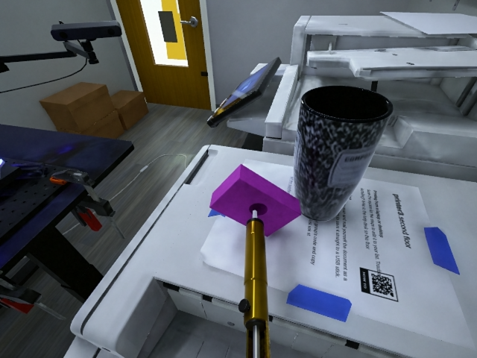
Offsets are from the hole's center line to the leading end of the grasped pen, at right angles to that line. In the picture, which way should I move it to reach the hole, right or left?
right

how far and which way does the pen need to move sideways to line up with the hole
4 mm right

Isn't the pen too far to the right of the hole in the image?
No

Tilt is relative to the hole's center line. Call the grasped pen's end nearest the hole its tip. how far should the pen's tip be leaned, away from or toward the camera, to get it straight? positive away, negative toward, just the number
-9°
